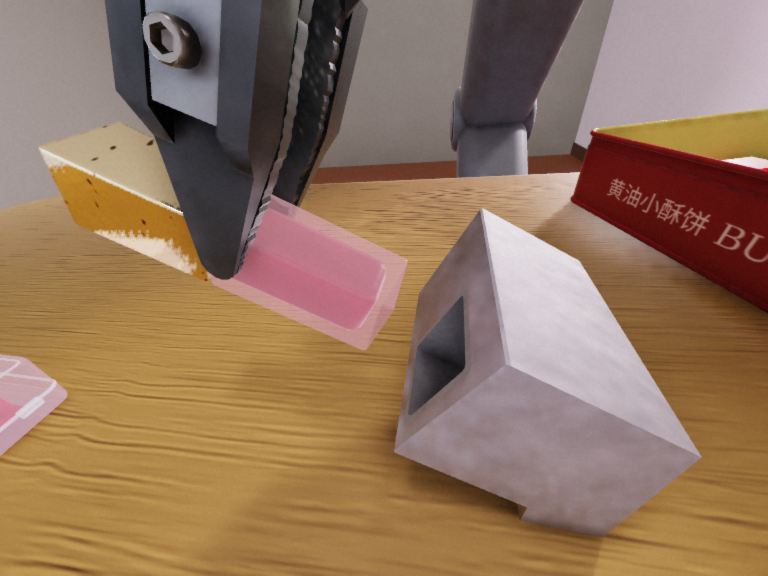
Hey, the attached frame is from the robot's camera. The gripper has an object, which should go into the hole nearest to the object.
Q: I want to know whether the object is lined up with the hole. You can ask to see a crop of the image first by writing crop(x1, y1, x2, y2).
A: crop(130, 116, 590, 576)
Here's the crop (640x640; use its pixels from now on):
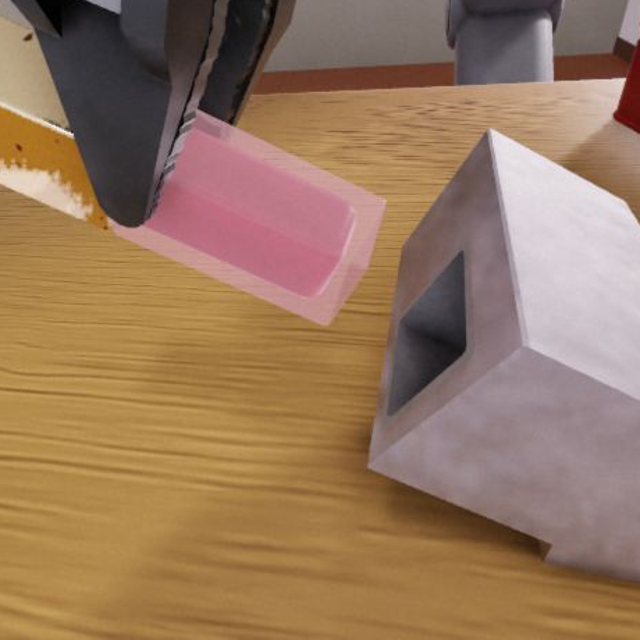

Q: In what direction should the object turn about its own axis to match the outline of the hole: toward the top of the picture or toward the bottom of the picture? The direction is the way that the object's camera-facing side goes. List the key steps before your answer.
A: Across its leading end, its midline runs from (345,303) to (368,232)
Matched to the hole, that would run from (348,300) to (366,235)
So it's rolled about 6° toward the bottom of the picture
=> up

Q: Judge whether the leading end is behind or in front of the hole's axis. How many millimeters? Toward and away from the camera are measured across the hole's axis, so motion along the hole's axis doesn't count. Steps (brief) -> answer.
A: Leading end at (358,265), hole at (425,332)
Gap along the axis ≈ 15.7 mm
Pushed straight in, it lands at (427,297)
Its miss has a component of 12.6 px away from the viewer
Scale that way ≈ 1.83 px/mm
Offset = 12.6 / 1.83 = 6.9 mm
=> 6.9 mm behind

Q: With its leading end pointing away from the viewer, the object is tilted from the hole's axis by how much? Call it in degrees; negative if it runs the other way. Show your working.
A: Leading end at (358,265)
50 mm back along its center line: (117,153)
If it were straight, that would be at (116,149)
The difference has a component of 2.9 px away from the viewer
At about 2.68 px/mm, that's 2.9 / 2.68 = 1.1 mm
Its tail end leans asin(1.1 / 50) = 1° that way, so its leading end points toward the viewer
=> -1

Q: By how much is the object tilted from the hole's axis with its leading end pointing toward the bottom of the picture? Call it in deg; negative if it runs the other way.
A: -1

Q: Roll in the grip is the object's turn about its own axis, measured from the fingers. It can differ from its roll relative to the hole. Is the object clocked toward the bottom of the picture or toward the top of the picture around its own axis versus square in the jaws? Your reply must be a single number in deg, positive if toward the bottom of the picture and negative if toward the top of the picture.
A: 13
